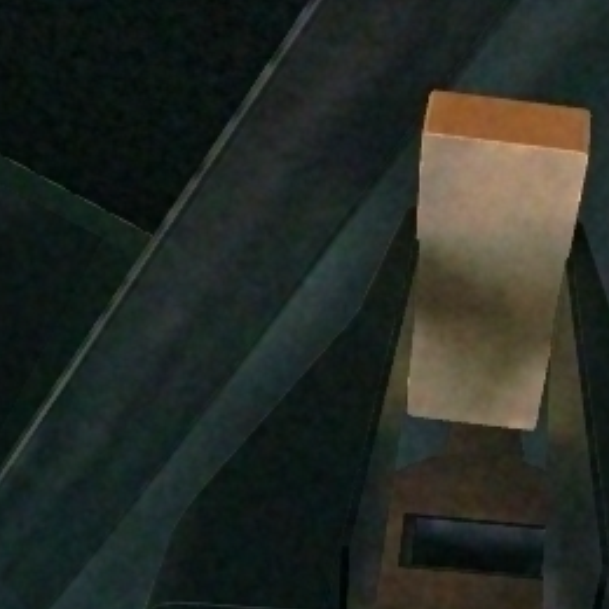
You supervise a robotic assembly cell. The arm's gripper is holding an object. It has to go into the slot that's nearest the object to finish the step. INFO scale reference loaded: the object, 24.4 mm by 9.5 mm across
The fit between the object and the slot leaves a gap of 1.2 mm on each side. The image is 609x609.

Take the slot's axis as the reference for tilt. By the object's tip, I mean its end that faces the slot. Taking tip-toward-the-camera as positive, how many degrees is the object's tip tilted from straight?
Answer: -16 degrees
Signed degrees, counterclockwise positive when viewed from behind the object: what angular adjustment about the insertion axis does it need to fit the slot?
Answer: +2
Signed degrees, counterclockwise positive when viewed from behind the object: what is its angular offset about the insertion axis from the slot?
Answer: -2
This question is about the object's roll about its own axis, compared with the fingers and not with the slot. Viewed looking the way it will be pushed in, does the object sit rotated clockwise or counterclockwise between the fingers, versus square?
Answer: clockwise
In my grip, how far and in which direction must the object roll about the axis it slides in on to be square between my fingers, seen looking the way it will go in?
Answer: 2° counterclockwise
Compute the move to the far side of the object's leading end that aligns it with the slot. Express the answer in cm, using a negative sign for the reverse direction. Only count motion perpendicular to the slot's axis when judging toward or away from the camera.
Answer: -1.0
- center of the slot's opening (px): x=481, y=546
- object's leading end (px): x=473, y=402
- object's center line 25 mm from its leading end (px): x=483, y=324
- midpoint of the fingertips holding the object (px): x=498, y=242
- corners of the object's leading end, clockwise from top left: x=413, y=374, x=538, y=389, x=534, y=431, x=406, y=415
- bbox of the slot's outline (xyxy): [410, 517, 549, 576]
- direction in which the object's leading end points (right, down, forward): [-0.10, 0.68, 0.72]
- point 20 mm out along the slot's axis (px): x=492, y=471
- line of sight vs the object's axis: 33°
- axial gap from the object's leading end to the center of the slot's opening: 2.8 cm
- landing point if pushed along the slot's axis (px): x=459, y=506
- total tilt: 16°
